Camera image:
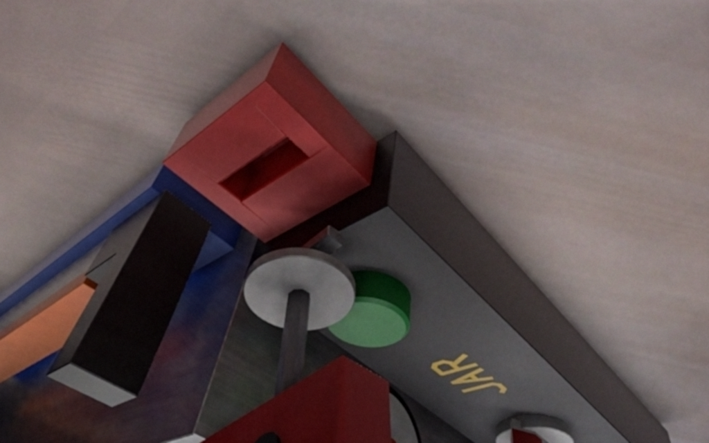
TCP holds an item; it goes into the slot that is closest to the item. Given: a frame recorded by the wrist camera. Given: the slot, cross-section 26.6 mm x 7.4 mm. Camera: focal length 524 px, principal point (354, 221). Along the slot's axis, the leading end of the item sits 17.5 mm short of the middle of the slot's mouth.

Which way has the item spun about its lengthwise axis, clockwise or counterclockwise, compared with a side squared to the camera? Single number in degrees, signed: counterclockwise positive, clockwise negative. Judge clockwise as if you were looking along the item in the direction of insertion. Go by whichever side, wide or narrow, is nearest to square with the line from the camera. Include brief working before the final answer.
Across its leading end, its midline runs from (297, 246) to (311, 255)
Square to the camera, that would run from (295, 250) to (313, 252)
So it's rolled about 36° clockwise
Answer: -36
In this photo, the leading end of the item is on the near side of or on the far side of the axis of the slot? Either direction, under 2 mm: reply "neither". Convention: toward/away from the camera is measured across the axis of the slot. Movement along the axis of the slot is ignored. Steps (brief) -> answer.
Leading end at (304, 251), slot at (261, 171)
Gap along the axis ≈ 17.5 mm
Pushed straight in, it lands at (316, 203)
Its miss has a component of 14.8 px to the far side
Scale that way ≈ 2.65 px/mm
Offset = 14.8 / 2.65 = 5.6 mm
Answer: Far side
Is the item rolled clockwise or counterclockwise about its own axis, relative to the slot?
Counterclockwise
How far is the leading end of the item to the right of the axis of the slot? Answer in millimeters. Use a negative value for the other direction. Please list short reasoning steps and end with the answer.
Leading end at (304, 251), slot at (261, 171)
Gap along the axis ≈ 17.5 mm
Pushed straight in, it lands at (316, 203)
Its miss has a component of 61.7 px right
Scale that way ≈ 3.73 px/mm
Offset = 61.7 / 3.73 = 16.5 mm
Answer: 16.5
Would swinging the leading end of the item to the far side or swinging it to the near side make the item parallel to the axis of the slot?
Near side
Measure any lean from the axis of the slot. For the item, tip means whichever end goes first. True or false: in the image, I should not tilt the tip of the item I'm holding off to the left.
True
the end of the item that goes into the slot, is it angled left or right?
left
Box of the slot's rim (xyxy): [219, 137, 307, 200]
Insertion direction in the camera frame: [0.12, -0.71, 0.69]
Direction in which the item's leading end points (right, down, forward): [0.01, -0.65, 0.76]
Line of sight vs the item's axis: 44°
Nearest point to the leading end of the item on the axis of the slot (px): (244, 217)
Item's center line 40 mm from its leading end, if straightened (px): (267, 400)
